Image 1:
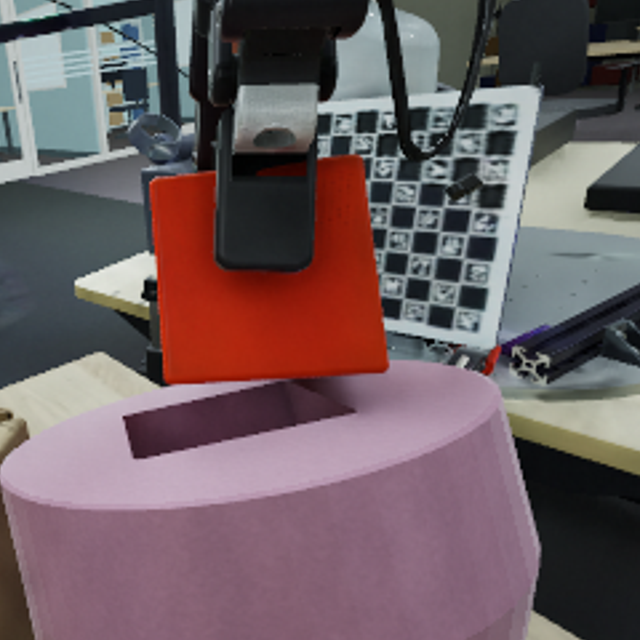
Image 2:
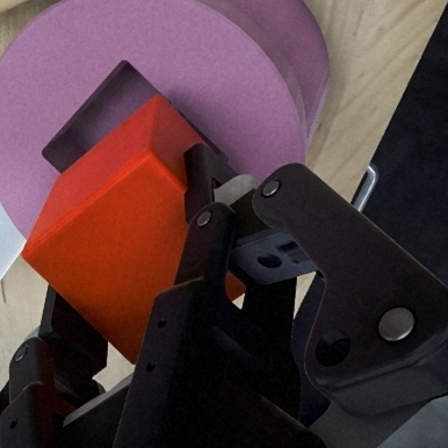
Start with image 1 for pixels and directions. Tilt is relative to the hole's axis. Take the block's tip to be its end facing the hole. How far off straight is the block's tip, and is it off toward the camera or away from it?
8°, toward the camera

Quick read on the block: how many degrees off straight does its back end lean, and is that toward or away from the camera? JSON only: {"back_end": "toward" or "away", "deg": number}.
{"back_end": "away", "deg": 8}

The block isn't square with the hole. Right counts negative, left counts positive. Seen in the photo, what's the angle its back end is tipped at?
-8°

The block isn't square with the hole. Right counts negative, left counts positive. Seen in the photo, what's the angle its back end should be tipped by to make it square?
8°

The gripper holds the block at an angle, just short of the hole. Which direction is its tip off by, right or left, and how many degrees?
Left, 8 degrees

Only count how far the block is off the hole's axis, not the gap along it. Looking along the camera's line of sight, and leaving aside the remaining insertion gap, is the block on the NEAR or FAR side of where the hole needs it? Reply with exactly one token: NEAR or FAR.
FAR

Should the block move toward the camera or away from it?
toward

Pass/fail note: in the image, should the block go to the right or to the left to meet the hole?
To the left
